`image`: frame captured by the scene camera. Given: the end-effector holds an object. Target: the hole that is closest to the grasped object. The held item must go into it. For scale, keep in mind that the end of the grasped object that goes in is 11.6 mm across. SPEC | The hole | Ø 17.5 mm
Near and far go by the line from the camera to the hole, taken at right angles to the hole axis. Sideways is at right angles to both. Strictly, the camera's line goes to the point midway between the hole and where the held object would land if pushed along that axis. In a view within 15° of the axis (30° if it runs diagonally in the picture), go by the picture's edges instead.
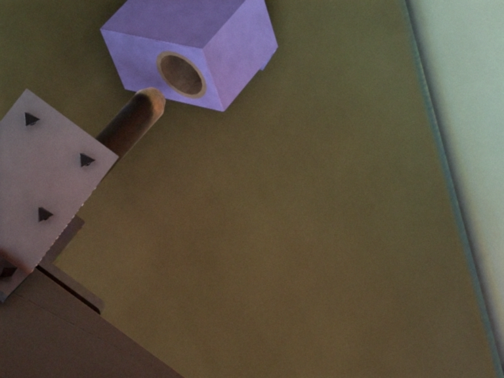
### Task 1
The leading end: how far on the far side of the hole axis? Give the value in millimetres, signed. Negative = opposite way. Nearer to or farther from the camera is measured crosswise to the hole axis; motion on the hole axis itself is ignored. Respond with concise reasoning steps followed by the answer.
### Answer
Leading end at (156, 95), hole at (181, 75)
Gap along the axis ≈ 9.7 mm
Pushed straight in, it lands at (172, 78)
Its miss has a component of 8.3 px to the far side
Scale that way ≈ 1.57 px/mm
Offset = 8.3 / 1.57 = 5.3 mm
Answer: +5.3
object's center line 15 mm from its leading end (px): (131, 123)
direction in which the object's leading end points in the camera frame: [0.53, -0.66, 0.53]
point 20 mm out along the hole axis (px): (148, 112)
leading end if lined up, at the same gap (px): (165, 92)
